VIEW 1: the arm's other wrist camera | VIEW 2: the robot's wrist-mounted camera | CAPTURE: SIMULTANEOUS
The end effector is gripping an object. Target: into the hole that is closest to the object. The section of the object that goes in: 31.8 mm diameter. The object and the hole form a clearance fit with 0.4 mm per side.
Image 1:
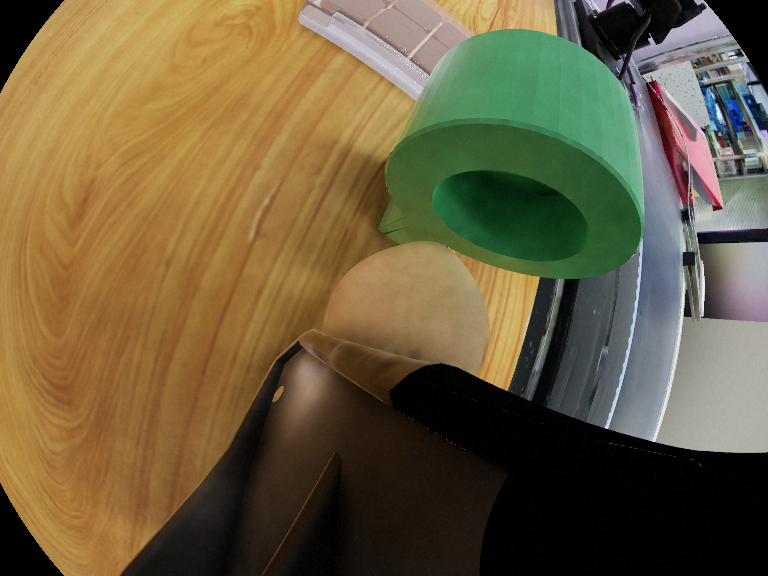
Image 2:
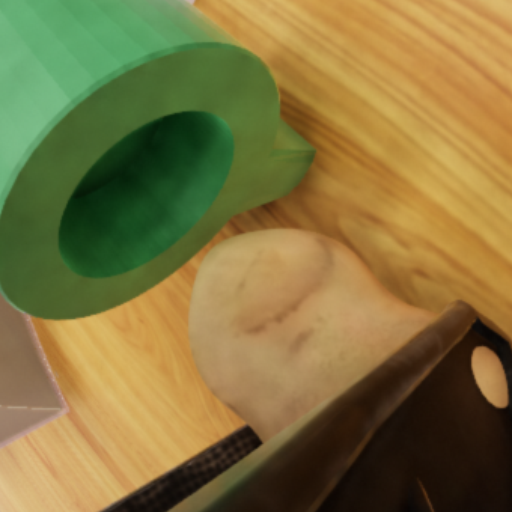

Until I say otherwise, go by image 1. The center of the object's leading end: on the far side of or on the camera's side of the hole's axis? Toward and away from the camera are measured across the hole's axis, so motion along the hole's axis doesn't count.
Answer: far side
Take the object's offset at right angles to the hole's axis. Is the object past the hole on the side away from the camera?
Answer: Yes
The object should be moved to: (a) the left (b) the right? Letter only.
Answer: b
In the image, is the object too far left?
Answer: Yes
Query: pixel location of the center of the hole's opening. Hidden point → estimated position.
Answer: (508, 224)
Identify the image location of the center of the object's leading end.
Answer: (438, 245)
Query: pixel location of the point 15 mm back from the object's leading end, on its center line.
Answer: (412, 314)
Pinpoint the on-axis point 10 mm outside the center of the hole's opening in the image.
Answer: (496, 269)
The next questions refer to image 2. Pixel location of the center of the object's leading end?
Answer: (213, 251)
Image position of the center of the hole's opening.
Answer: (151, 200)
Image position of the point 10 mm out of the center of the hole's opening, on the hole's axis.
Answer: (190, 244)
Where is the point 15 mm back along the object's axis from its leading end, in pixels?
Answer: (273, 313)
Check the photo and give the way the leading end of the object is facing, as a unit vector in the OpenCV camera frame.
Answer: [-0.71, -0.67, 0.22]
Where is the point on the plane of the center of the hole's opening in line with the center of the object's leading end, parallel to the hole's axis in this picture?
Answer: (185, 221)
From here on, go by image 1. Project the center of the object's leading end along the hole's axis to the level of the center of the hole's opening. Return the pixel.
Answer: (449, 213)
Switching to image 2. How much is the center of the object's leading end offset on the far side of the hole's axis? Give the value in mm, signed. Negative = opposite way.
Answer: 13
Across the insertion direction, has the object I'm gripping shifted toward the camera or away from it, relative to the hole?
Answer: It has shifted away from the camera.
